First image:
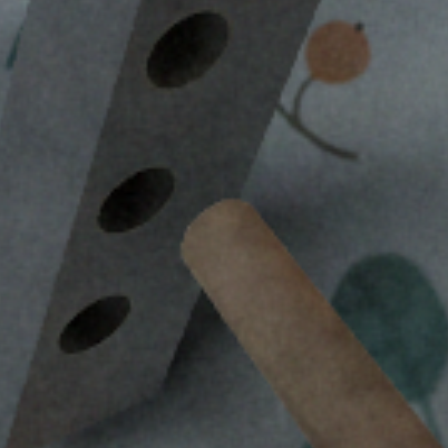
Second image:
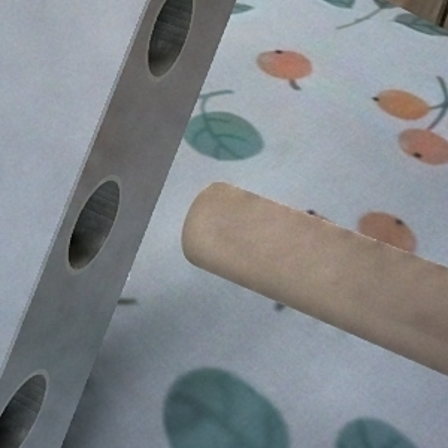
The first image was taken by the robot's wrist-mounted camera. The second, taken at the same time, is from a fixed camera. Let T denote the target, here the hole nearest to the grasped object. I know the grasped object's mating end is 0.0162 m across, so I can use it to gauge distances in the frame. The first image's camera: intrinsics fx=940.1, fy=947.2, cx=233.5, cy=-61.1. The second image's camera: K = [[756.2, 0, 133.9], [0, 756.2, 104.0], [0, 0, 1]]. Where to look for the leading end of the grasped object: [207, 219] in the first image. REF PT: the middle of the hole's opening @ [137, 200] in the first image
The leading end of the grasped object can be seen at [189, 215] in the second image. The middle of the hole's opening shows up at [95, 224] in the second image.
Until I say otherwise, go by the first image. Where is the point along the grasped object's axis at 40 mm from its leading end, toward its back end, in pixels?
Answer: [338, 396]
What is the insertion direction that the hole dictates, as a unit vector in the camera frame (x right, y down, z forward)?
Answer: [-0.56, -0.55, 0.63]
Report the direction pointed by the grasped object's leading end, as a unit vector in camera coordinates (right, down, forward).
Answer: [-0.56, -0.53, 0.64]
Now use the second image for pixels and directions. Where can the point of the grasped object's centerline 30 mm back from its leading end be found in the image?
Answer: [348, 280]
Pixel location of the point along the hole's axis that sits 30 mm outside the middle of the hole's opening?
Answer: [244, 293]
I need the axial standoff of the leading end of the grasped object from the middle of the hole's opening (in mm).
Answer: 14.7 mm
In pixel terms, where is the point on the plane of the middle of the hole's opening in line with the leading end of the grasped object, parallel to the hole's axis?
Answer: [120, 185]
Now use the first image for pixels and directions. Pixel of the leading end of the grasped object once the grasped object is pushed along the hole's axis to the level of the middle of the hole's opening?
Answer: [168, 165]
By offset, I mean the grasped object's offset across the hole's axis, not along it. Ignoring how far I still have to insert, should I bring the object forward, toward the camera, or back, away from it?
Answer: I should bring it back.
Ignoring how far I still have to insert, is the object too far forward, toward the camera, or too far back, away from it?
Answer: It's too far forward.
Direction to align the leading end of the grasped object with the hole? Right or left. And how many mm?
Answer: Left, 8.9 mm
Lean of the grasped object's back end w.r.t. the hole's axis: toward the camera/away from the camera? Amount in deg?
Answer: Toward, 1 deg
